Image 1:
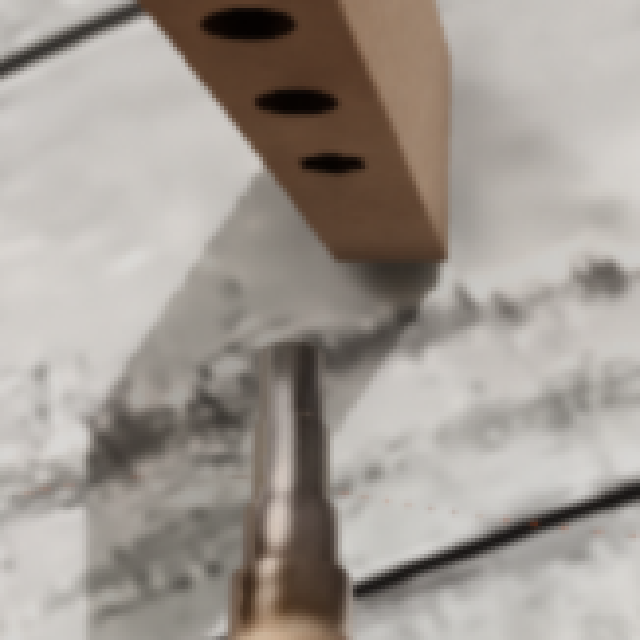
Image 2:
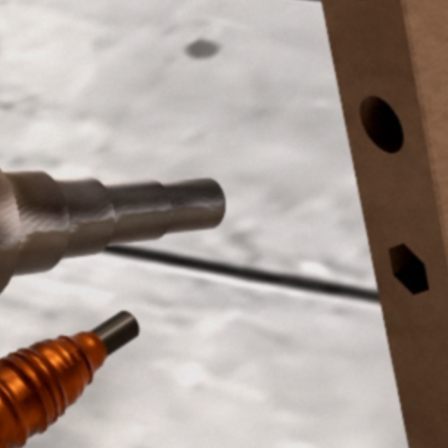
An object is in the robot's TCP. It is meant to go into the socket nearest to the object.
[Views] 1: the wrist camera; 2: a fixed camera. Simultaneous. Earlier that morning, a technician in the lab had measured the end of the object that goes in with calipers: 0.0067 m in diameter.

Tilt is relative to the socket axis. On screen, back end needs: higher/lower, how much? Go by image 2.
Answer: Lower, 17°

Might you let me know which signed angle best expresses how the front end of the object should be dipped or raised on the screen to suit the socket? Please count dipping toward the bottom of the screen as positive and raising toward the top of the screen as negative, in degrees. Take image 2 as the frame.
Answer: -17°

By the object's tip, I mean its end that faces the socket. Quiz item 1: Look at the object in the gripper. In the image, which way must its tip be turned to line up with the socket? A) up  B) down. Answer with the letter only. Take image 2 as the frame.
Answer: A

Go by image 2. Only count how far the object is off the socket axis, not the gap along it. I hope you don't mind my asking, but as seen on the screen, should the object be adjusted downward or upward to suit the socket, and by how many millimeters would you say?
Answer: Downward, 1.8 mm

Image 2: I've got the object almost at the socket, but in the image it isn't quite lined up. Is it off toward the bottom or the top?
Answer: top

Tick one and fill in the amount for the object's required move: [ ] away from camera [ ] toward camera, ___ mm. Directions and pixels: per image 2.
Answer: Away from camera, 1.8 mm

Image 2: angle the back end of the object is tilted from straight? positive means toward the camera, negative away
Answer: +18°

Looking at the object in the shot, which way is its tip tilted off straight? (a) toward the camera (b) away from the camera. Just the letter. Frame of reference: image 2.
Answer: b
